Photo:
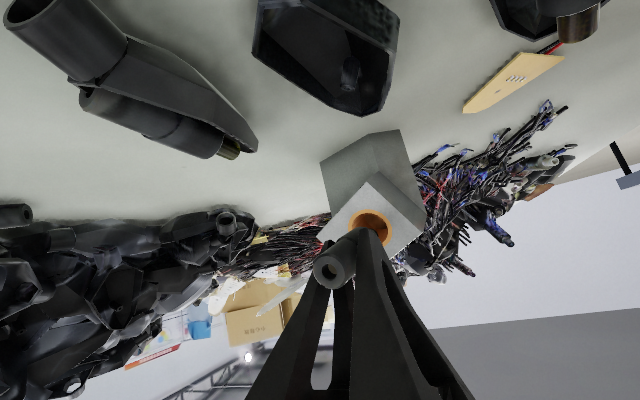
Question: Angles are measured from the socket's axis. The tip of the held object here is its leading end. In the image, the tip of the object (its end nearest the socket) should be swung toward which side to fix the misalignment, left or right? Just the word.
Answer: left
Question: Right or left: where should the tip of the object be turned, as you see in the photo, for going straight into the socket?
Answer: left
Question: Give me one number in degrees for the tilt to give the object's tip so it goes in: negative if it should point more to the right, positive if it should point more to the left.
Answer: +2.1°
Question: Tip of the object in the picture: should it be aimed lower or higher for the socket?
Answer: higher
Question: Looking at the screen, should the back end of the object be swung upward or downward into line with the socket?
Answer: downward
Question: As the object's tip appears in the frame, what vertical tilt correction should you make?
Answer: Tip tilted up
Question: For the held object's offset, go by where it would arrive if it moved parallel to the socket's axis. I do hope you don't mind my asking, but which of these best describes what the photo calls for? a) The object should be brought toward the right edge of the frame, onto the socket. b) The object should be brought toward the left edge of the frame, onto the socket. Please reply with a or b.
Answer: b
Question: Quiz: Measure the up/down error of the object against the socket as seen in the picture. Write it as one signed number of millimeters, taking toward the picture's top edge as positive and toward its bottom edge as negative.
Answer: -1 mm
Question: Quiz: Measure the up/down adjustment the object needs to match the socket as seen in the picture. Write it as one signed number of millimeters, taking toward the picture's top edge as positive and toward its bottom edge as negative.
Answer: +1 mm
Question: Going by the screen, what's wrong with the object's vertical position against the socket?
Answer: It's low
